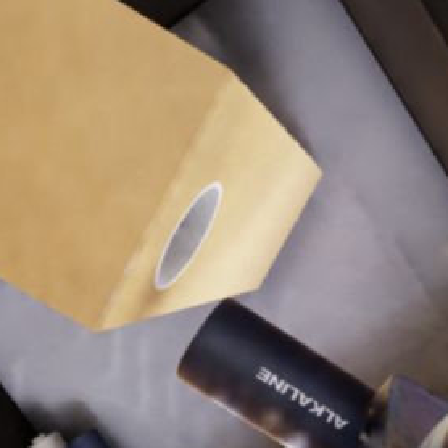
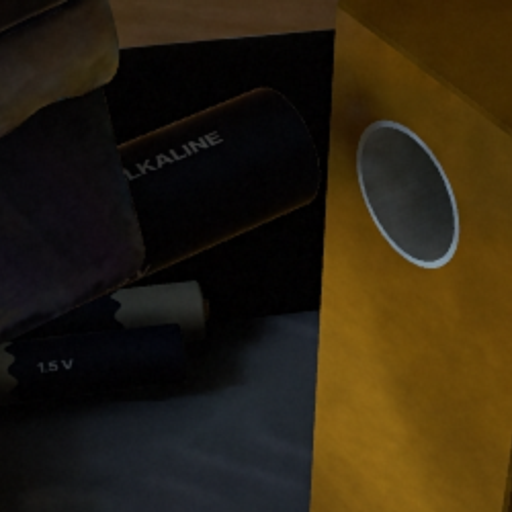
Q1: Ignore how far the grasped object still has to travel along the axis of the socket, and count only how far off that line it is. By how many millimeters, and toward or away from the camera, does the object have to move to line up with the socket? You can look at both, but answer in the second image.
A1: 4.5 mm toward the camera.

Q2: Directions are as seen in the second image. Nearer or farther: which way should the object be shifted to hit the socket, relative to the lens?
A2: Nearer

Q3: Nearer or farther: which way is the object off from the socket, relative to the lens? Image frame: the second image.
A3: Farther

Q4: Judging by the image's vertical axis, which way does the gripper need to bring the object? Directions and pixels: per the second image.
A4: Down

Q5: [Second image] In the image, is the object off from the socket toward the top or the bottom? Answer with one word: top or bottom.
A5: top

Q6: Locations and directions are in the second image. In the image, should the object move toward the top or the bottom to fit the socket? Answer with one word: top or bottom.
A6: bottom

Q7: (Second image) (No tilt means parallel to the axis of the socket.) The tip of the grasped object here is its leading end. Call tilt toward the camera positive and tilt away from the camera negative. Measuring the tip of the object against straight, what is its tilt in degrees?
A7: +3.2°

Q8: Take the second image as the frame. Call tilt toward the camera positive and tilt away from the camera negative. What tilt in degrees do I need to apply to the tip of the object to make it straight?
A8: -3.2°
